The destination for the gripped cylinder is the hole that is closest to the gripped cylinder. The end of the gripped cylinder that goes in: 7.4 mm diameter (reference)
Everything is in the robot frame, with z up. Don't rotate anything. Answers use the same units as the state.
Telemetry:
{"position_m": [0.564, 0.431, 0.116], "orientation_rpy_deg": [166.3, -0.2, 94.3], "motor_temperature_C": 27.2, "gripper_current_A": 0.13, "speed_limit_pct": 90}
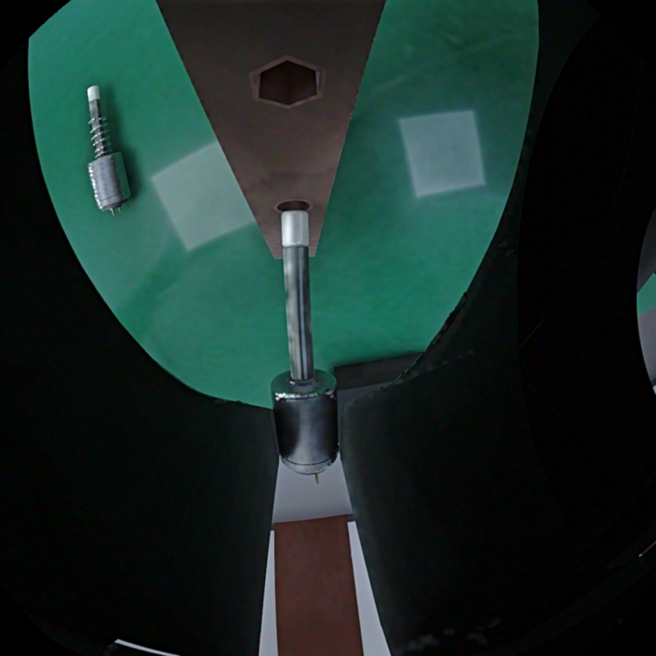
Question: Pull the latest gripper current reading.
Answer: 0.13 A

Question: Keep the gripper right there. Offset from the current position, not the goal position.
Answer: [0.000, 0.000, 0.000]
